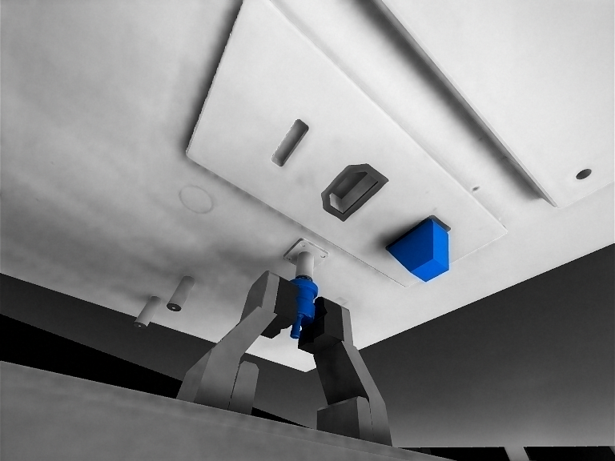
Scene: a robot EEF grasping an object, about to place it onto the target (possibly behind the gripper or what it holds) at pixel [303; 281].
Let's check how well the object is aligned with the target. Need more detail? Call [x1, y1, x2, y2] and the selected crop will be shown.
[240, 230, 350, 340]
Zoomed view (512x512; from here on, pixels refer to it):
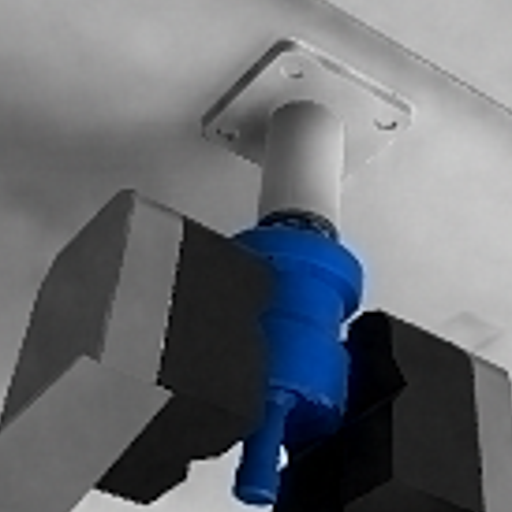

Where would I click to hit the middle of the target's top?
(295, 240)

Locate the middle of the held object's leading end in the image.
(289, 265)

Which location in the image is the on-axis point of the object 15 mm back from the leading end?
(266, 415)

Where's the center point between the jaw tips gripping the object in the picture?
(282, 298)

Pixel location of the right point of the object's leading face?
(364, 275)

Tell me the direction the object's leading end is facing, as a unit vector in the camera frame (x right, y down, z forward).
[0.12, -0.71, 0.70]

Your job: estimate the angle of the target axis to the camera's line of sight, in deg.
54

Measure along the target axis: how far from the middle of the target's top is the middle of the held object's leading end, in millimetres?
3.1 mm

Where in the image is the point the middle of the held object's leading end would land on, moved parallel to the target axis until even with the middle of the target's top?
(291, 239)

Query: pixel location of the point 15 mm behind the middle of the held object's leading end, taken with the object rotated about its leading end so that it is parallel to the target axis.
(275, 410)
